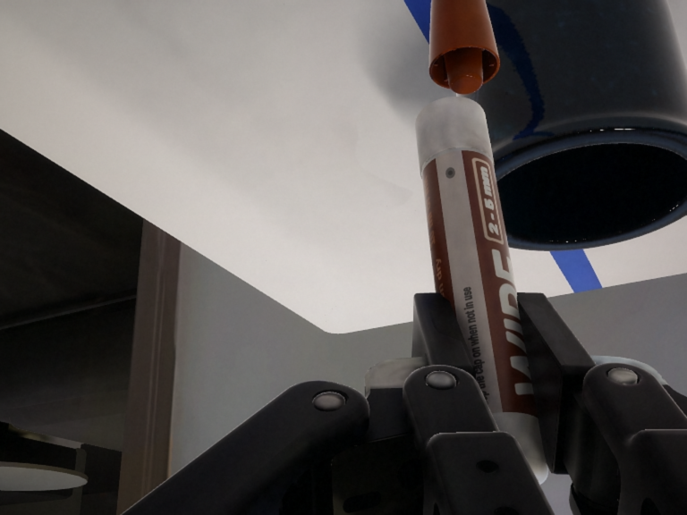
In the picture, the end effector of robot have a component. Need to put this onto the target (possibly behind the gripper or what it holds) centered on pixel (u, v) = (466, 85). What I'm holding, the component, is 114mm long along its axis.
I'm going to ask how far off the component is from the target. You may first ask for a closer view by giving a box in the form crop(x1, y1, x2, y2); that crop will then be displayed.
crop(340, 20, 560, 240)
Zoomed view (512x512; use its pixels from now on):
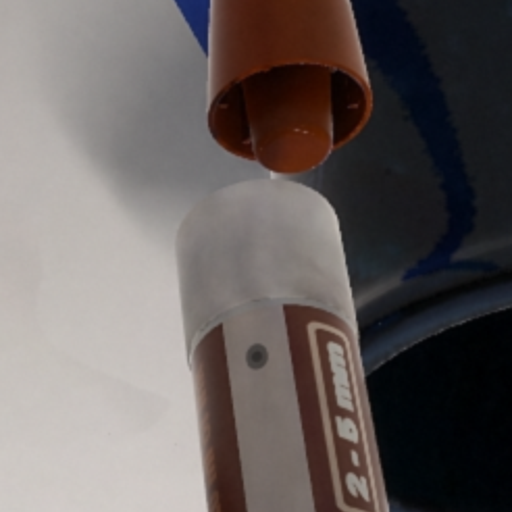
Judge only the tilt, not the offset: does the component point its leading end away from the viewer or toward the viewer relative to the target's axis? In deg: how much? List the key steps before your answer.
Leading end at (255, 235)
30 mm back along its center line: (289, 459)
If it were straight, that would be at (277, 482)
The difference has a component of 18.1 px toward the viewer
At about 4.39 px/mm, that's 18.1 / 4.39 = 4.1 mm
Its tail end leans asin(4.1 / 30) = 8° that way, so its leading end points away from the viewer
Final answer: away, 8°
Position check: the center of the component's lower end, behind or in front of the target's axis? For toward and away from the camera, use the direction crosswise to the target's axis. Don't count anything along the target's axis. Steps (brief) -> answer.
Leading end at (255, 235), target at (293, 154)
Gap along the axis ≈ 12.0 mm
Pushed straight on, it lands at (247, 145)
Its miss has a component of 14.5 px toward the viewer
Scale that way ≈ 5.39 px/mm
Offset = 14.5 / 5.39 = 2.7 mm
Final answer: in front
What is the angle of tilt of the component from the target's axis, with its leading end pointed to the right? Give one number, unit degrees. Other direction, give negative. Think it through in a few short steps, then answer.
Leading end at (255, 235)
30 mm back along its center line: (289, 459)
If it were straight, that would be at (277, 482)
The difference has a component of 13.9 px to the right
At about 10.01 px/mm, that's 13.9 / 10.01 = 1.4 mm
Its tail end leans asin(1.4 / 30) = 3° that way, so its leading end points to the left
Final answer: -3
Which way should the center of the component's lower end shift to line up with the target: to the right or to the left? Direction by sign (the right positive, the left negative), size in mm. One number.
5.0
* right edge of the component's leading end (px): (337, 222)
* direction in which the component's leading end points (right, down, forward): [-0.04, -0.84, 0.54]
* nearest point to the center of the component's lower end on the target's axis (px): (303, 243)
